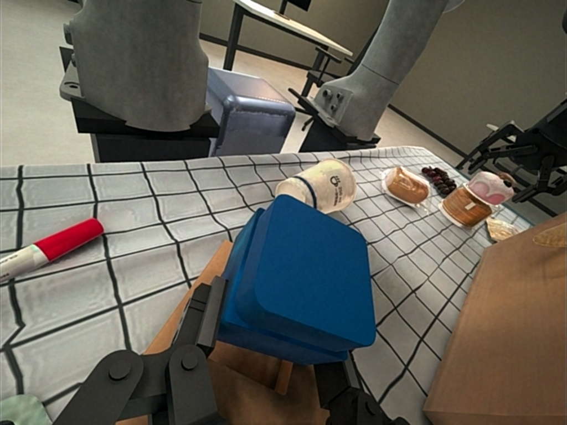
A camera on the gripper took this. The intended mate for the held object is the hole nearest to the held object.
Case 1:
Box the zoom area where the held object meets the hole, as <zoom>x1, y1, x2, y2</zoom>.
<zoom>120, 125, 420, 425</zoom>
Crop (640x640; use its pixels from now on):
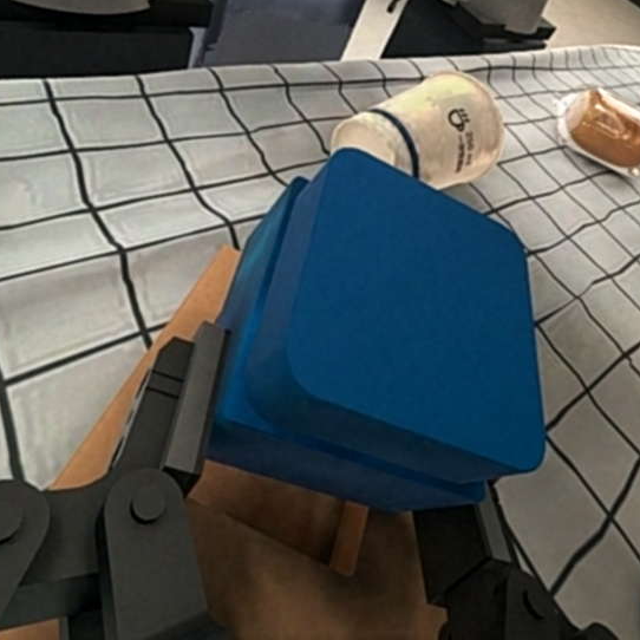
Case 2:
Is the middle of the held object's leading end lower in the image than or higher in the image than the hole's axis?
higher
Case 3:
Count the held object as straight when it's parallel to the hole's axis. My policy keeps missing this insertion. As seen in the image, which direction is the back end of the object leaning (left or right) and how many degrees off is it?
Right, 8.0 degrees
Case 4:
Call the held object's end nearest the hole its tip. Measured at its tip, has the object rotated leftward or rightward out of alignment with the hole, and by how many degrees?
Leftward, 8.0°
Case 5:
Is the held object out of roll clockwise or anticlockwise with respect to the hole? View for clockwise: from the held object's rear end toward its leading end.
anticlockwise
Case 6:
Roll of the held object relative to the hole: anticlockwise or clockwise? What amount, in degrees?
anticlockwise, 11.6°
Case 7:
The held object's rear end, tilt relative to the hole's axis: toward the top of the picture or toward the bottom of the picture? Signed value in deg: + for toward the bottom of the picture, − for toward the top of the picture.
8.8
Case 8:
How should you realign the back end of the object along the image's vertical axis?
Tilt it up
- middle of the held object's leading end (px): [315, 363]
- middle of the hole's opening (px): [287, 405]
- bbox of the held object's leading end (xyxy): [171, 234, 410, 514]
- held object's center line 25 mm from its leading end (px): [358, 336]
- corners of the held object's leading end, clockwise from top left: [248, 234], [410, 306], [394, 514], [171, 449]
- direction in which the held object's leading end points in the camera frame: [-0.49, 0.52, 0.70]
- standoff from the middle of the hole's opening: 16 mm
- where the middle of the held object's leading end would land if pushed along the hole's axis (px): [299, 385]
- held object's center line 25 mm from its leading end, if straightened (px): [346, 320]
